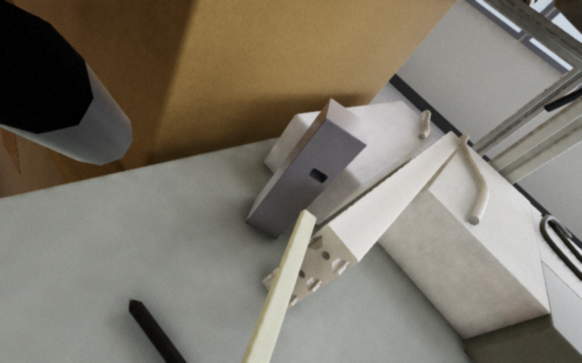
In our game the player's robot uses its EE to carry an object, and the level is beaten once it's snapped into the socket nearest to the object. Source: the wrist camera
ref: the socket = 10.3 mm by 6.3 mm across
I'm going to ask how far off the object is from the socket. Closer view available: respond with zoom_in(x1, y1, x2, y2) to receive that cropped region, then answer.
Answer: zoom_in(250, 130, 380, 260)
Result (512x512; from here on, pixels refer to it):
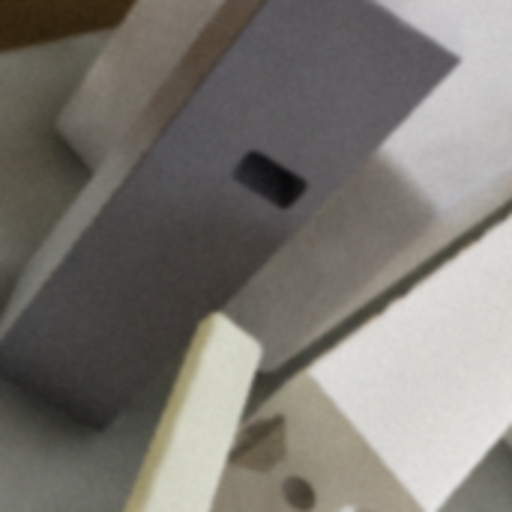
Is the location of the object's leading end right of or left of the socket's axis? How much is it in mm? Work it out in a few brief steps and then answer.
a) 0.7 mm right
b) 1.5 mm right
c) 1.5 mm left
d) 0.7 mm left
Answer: Leading end at (232, 333), socket at (269, 180)
Gap along the axis ≈ 31.5 mm
Pushed straight in, it lands at (263, 183)
Its miss has a component of 4.8 px left
Scale that way ≈ 6.91 px/mm
Offset = 4.8 / 6.91 = 0.7 mm
So: d
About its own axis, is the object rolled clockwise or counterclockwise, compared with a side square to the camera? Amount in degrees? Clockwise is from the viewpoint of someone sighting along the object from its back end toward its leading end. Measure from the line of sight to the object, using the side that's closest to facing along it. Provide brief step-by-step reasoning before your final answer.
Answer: Across its leading end, its midline runs from (207, 313) to (256, 352)
Square to the camera, that would run from (201, 321) to (262, 344)
So it's rolled about 26° clockwise
So: 26° clockwise
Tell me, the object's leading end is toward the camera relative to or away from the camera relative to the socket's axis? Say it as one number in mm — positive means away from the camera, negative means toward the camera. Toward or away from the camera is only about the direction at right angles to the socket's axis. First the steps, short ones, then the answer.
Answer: Leading end at (232, 333), socket at (269, 180)
Gap along the axis ≈ 31.5 mm
Pushed straight in, it lands at (263, 183)
Its miss has a component of 4.8 px away from the camera
Scale that way ≈ 5.49 px/mm
Offset = 4.8 / 5.49 = 0.9 mm
So: 0.9
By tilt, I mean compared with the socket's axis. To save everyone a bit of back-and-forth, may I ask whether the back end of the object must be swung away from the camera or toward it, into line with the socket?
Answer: Toward
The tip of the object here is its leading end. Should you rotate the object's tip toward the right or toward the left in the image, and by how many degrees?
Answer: Toward the left, 6°
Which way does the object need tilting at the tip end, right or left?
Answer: Left
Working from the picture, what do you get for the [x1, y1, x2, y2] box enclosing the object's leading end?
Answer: [197, 306, 266, 358]
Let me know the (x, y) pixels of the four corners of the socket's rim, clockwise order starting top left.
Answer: (252, 147), (311, 184), (286, 211), (228, 175)
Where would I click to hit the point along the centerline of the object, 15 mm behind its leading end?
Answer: (198, 425)
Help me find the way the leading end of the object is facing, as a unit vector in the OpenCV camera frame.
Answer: [0.30, -0.61, 0.73]
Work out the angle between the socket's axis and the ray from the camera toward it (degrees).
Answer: 37
